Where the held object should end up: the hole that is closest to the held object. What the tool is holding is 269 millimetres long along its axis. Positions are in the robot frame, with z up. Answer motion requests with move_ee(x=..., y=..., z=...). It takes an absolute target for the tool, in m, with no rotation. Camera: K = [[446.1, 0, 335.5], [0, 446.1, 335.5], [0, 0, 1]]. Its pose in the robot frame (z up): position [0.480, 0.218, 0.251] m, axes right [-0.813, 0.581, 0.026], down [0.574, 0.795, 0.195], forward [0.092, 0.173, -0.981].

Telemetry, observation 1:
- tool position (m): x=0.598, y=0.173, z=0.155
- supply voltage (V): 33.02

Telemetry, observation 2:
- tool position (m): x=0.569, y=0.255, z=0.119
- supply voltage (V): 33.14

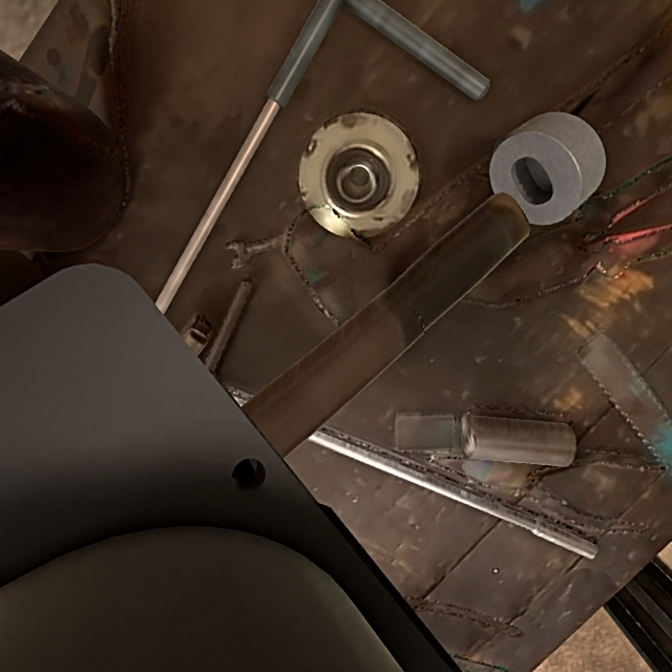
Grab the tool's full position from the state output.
x=0.569, y=0.255, z=0.119
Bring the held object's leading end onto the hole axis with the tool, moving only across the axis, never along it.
move_ee(x=0.573, y=0.252, z=0.111)
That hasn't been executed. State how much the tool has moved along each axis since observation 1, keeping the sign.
x=-0.029, y=0.082, z=-0.036
